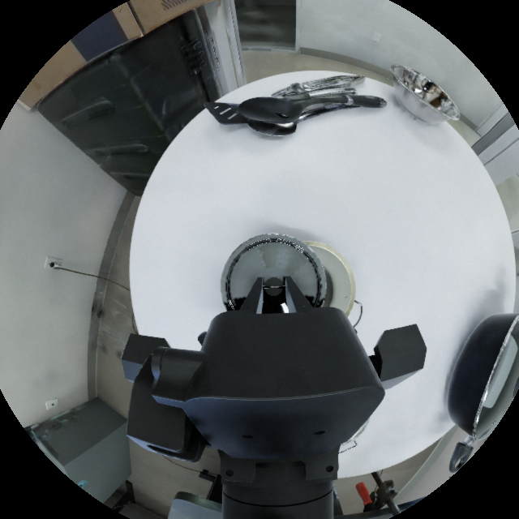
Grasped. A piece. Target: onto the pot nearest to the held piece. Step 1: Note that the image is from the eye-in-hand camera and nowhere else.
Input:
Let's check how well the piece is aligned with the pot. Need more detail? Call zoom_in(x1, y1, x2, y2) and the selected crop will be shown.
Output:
zoom_in(120, 200, 370, 450)
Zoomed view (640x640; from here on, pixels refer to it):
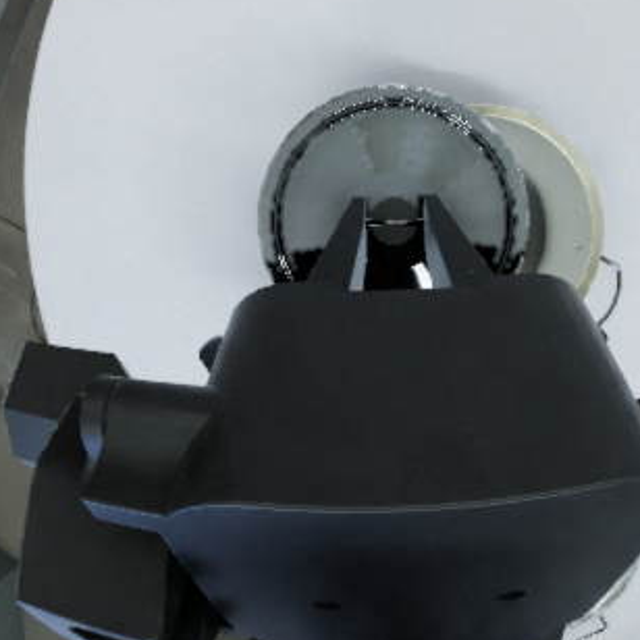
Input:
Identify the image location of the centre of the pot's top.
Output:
[483, 231]
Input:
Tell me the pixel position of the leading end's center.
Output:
[393, 220]
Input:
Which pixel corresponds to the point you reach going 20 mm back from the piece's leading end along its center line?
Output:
[395, 223]
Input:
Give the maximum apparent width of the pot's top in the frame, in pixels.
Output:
256 px
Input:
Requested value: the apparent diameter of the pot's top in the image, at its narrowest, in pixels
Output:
250 px
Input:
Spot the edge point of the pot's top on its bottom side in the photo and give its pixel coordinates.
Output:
[482, 360]
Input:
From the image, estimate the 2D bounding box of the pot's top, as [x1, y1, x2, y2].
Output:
[352, 104, 604, 357]
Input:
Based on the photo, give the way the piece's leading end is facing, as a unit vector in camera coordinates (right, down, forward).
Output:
[0.05, 0.09, 0.99]
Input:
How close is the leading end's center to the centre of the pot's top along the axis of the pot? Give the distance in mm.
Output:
Hard to tell from nearly end-on: about 0 to 19 mm. A look from the side would settle it.
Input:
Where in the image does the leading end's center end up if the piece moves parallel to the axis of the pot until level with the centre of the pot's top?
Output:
[394, 221]
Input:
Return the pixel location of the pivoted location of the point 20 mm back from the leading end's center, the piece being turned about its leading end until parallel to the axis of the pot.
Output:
[393, 219]
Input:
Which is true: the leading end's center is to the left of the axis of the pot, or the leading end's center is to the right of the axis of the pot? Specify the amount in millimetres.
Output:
left, 34 mm
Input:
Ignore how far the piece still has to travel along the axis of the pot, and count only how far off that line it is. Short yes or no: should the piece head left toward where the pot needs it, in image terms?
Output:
No
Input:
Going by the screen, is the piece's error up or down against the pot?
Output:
The error is up on the screen.
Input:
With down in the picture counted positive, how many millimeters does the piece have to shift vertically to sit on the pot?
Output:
5 mm
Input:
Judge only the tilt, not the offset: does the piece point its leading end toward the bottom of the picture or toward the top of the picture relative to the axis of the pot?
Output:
up
